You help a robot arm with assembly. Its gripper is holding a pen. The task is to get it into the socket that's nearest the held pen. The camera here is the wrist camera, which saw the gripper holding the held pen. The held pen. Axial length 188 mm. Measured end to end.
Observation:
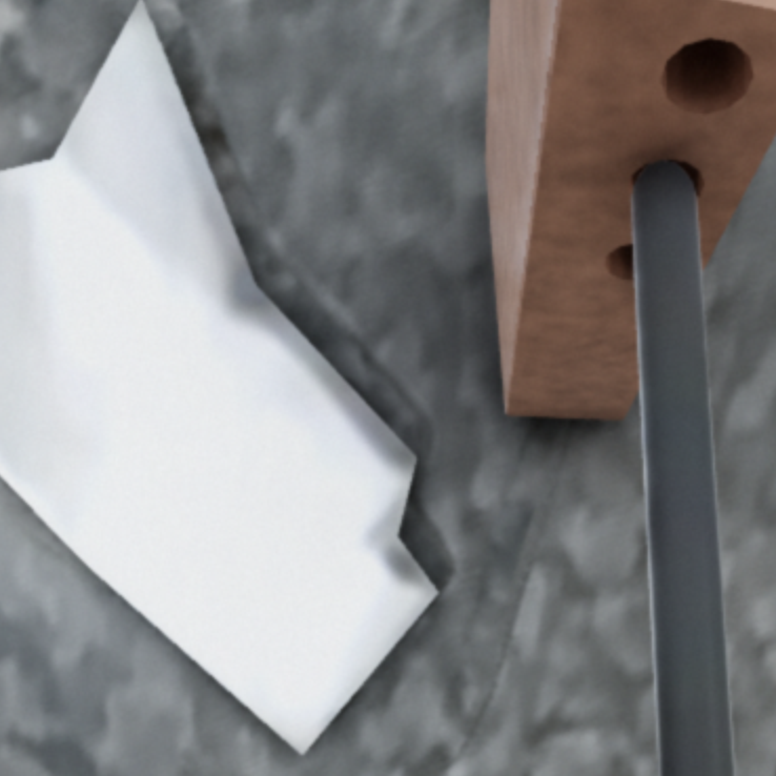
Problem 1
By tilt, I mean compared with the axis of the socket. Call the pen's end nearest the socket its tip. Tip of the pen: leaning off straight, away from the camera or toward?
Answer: Away
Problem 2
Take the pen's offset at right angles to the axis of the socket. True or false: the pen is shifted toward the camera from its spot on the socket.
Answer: True
